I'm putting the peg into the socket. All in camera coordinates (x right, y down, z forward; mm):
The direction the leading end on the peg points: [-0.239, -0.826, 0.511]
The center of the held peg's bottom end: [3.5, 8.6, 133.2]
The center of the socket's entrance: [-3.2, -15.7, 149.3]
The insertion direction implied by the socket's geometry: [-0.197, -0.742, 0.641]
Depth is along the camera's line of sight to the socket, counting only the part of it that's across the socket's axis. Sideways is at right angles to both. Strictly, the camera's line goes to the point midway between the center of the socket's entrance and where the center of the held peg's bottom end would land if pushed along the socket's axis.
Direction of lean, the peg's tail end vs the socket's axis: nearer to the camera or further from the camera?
Further

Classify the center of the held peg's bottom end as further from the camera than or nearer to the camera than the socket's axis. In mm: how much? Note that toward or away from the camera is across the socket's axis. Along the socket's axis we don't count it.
3.8 mm further

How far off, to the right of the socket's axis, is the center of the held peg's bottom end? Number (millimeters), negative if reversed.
0.2

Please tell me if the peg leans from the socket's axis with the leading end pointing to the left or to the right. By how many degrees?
1° left
